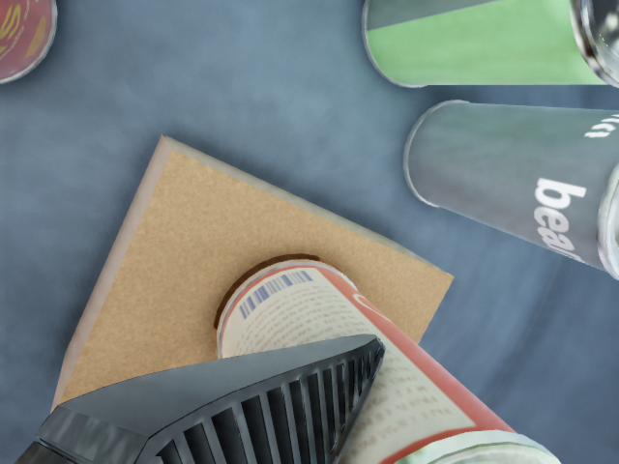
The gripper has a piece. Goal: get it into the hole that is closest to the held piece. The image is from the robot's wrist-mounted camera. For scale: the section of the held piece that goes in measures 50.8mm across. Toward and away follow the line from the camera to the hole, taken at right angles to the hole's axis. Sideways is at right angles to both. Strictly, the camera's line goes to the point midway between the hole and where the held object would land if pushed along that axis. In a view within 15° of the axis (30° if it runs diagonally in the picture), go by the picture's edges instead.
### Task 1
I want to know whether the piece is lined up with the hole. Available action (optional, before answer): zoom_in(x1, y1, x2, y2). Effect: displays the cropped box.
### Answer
zoom_in(140, 104, 500, 464)
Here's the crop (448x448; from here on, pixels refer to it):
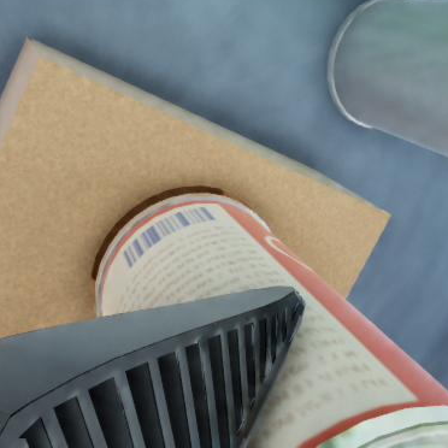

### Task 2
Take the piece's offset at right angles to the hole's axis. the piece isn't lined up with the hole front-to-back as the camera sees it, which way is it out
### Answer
forward, toward the camera

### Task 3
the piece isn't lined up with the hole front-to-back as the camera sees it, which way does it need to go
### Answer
back, away from the camera

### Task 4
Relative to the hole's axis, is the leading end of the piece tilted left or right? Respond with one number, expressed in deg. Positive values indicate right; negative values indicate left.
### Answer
1

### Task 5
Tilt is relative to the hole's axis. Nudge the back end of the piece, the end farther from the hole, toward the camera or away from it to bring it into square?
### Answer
Away from it

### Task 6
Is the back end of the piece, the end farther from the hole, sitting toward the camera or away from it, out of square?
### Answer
Toward the camera

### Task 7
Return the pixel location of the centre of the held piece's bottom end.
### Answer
(190, 283)

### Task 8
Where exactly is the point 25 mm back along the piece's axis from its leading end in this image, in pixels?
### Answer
(222, 332)

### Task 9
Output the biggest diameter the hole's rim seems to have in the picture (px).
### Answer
190

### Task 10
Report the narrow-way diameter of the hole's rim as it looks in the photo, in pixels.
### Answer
157

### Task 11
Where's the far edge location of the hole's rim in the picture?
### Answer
(226, 336)

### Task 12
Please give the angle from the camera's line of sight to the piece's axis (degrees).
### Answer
32

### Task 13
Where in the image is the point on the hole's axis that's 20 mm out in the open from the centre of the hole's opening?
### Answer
(210, 313)

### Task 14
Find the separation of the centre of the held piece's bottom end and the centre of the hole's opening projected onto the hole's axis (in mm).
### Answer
5.8

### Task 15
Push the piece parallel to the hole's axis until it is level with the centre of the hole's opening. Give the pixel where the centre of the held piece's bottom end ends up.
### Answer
(184, 272)

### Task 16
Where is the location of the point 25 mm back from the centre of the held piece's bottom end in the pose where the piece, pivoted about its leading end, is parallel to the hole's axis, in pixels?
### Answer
(225, 336)
